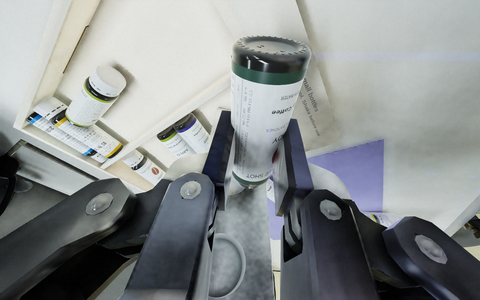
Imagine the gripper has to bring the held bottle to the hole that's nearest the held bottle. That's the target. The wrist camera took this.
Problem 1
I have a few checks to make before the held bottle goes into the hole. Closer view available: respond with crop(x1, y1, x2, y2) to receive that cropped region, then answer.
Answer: crop(130, 10, 360, 240)
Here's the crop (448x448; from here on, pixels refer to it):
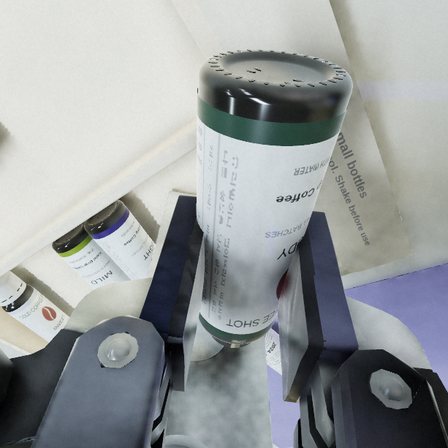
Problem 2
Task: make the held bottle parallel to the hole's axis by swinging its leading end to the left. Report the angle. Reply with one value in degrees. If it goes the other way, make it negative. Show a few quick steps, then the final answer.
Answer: Leading end at [233, 325]
50 mm back along its center line: [256, 184]
If it were straight, that would be at [287, 189]
The difference has a component of 30.6 px to the left
At about 5.07 px/mm, that's 30.6 / 5.07 = 6.0 mm
Its tail end leans asin(6.0 / 50) = 7° that way, so its leading end points to the right
=> 7
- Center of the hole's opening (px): [193, 327]
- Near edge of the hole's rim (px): [181, 358]
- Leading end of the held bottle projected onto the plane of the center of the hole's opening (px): [228, 336]
